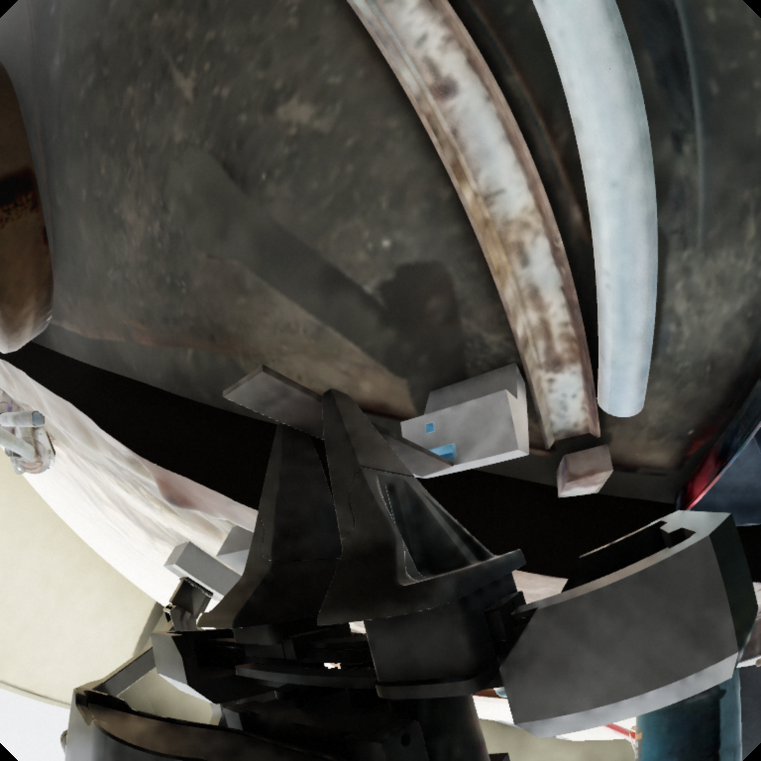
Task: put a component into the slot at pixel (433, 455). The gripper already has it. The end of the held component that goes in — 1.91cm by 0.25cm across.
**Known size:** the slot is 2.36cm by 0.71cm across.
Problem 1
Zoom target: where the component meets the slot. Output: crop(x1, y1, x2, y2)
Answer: crop(360, 410, 490, 540)
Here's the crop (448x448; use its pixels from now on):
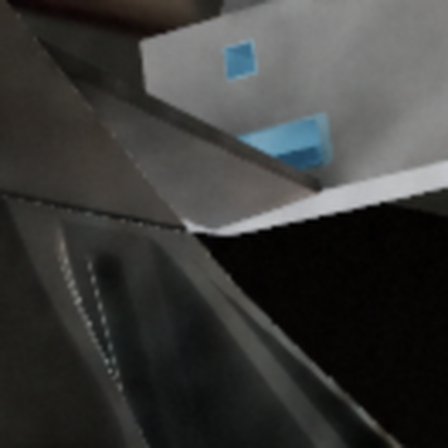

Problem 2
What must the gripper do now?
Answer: Tilt the component's tail end 7.4° toward the bottom of the picture and 3.7° nearer to the camera, pivoting on its leading end. Roll it 8.5° clockwise, as seen from its tail end. Shift the component 7 mm toward the top of the picture and 6 mm further from the camera. Then push it straight in.
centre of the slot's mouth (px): (252, 156)
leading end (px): (267, 207)
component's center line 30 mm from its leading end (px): (160, 160)
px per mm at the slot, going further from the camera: 5.5
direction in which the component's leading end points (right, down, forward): [0.60, 0.40, 0.69]
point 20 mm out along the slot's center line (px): (187, 141)
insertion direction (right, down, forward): [0.59, 0.28, 0.76]
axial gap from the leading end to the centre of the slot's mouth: 3 mm
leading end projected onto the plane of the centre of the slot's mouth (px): (276, 209)
